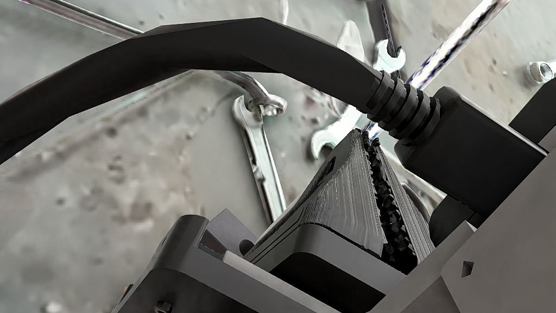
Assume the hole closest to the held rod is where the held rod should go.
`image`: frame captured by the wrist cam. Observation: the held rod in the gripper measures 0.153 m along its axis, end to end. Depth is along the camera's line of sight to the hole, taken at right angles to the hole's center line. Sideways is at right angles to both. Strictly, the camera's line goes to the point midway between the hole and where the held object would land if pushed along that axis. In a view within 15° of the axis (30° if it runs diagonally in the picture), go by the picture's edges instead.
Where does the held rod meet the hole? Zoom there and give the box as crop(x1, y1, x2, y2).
crop(210, 190, 310, 290)
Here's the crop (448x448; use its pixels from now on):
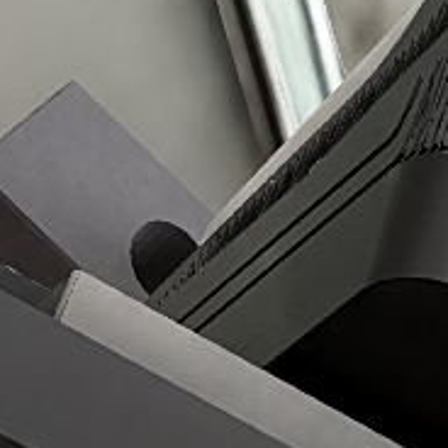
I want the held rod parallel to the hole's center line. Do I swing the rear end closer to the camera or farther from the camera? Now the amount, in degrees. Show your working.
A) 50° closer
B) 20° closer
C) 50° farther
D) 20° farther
If it were straight, the held rod would be seen about 64° from end-on
It's seen about 44° from end-on
Its rear end leans 64 - 44 = 20° closer to the camera, so its leading end points farther from the camera
So: D
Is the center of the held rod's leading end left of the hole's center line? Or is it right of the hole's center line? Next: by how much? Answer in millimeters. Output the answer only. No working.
3.2 mm right
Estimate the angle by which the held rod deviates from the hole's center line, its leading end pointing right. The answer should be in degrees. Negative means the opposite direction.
0
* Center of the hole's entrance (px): (169,264)
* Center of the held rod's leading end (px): (227,246)
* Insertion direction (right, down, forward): [-0.65, 0.71, 0.28]
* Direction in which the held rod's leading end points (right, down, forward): [-0.51, 0.62, 0.60]
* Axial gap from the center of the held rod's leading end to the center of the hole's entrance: 6.6 mm
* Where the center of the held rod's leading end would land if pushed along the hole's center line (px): (190,284)
